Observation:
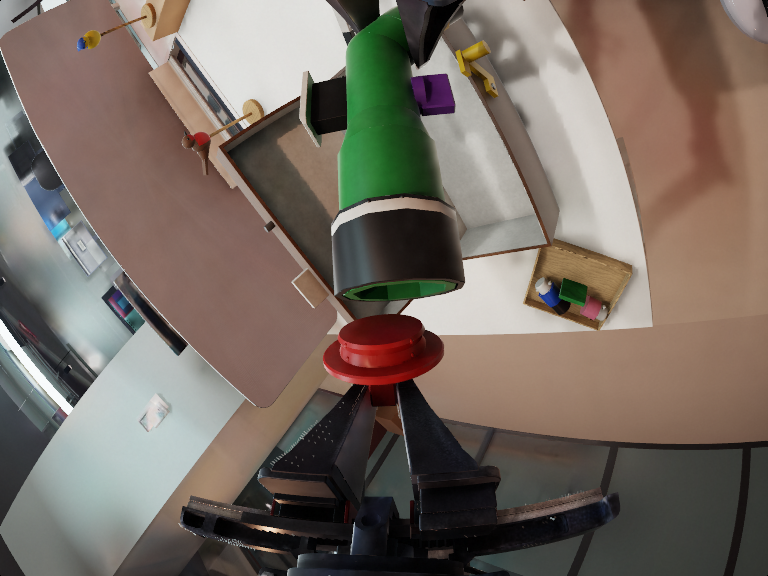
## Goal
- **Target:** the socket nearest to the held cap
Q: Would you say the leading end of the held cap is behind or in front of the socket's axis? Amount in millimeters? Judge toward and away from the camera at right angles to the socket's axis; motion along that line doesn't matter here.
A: Can't tell exactly from this view: somewhere between 6.0 mm in front and 7.0 mm behind. I'd look again from closer, or from another side.
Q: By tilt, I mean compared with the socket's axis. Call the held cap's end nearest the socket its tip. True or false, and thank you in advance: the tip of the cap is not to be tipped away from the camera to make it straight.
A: False
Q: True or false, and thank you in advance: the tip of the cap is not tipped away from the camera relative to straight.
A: True
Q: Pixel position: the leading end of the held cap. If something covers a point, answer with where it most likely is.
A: [380, 327]
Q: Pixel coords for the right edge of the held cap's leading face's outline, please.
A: [424, 323]
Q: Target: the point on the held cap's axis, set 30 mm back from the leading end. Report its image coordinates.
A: [387, 383]
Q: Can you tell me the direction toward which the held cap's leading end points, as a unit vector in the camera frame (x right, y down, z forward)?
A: [-0.11, -0.96, -0.24]
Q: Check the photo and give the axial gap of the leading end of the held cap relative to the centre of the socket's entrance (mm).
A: 16.0 mm
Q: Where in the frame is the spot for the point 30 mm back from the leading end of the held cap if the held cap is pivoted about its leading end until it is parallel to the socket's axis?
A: [385, 391]
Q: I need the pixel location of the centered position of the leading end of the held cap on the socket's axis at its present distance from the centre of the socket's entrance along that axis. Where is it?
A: [403, 326]
